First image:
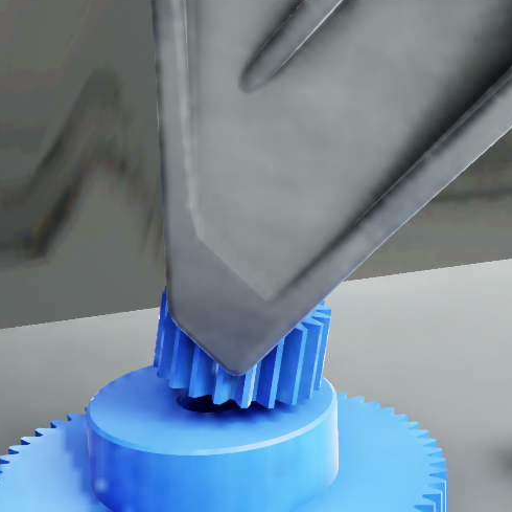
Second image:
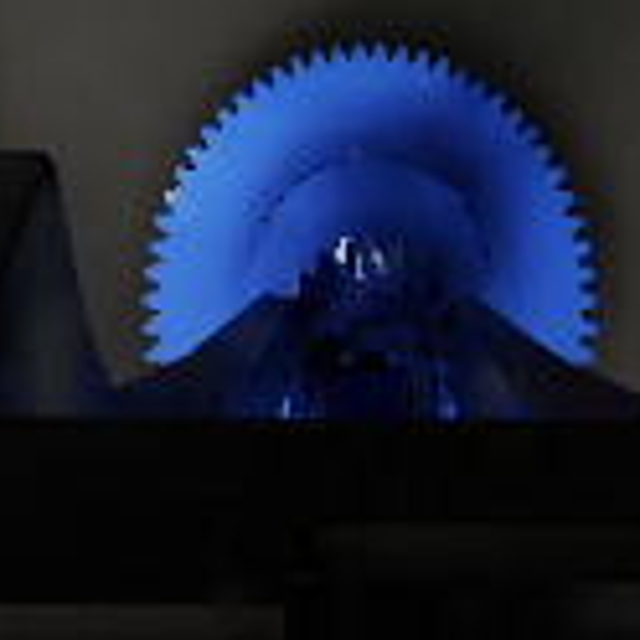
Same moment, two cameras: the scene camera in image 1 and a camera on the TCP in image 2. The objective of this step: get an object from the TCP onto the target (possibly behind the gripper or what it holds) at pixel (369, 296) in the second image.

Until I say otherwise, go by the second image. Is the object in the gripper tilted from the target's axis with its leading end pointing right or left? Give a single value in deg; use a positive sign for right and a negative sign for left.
-1
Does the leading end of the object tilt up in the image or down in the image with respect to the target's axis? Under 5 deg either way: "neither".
Up
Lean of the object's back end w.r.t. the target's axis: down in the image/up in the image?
Down
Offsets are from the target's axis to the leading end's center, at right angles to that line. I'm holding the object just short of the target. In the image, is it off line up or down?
down
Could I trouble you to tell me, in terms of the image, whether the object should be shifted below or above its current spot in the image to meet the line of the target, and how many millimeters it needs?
Above, 3.7 mm
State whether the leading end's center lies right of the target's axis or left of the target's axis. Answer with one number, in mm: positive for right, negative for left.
-0.3
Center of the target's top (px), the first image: (212, 398)
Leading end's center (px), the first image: (237, 372)
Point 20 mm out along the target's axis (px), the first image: (205, 255)
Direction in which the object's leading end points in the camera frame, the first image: [-0.16, 0.96, 0.23]
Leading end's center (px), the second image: (367, 333)
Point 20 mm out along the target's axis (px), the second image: (369, 316)
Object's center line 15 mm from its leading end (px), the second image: (368, 380)
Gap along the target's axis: 3.9 mm
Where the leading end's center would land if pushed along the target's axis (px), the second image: (367, 329)
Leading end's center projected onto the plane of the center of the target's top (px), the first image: (238, 399)
